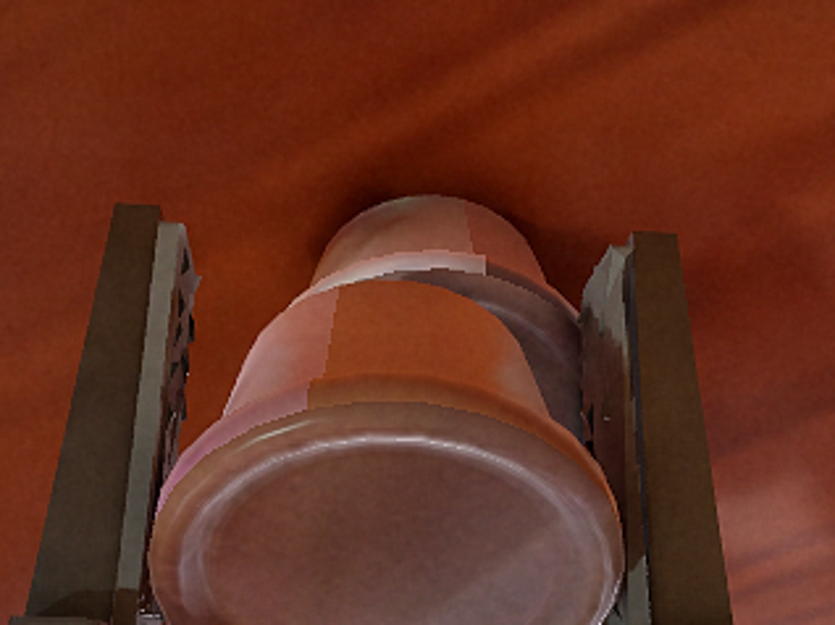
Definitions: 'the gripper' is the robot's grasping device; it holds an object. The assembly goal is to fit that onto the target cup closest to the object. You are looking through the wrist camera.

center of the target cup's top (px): x=429, y=418
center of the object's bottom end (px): x=386, y=392
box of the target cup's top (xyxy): [253, 274, 608, 536]
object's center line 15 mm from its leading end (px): x=386, y=496
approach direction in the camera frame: [0.01, -0.62, 0.78]
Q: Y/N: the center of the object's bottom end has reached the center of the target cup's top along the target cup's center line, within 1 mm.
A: no
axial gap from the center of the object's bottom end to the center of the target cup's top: 8.1 mm
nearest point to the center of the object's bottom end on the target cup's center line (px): x=430, y=468
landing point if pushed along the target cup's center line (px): x=387, y=343
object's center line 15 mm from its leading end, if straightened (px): x=383, y=498
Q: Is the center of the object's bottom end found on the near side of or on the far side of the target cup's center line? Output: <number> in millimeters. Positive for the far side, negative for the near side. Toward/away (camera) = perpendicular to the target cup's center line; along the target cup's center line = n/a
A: -11.2
